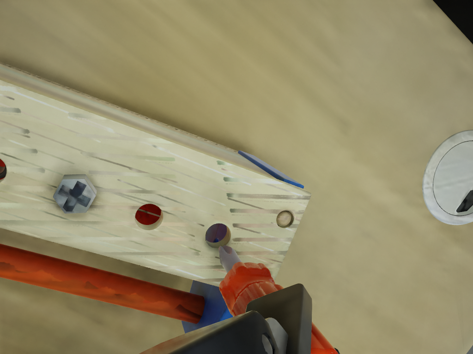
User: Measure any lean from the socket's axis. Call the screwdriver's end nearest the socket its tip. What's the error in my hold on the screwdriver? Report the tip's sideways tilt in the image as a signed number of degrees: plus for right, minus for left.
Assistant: 2.2°
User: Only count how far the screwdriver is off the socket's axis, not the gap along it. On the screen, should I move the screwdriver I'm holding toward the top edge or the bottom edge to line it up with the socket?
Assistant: top
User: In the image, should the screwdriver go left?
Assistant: Yes
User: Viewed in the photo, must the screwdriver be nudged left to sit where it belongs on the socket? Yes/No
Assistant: Yes
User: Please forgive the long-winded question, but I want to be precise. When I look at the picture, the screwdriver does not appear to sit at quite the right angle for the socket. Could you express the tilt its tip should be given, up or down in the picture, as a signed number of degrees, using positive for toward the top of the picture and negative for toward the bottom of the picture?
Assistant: +3.9°
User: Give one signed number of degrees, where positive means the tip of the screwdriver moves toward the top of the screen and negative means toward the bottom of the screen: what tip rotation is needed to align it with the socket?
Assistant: 3.9
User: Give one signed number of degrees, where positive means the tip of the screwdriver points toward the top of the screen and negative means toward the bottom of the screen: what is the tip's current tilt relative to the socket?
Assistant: -3.9
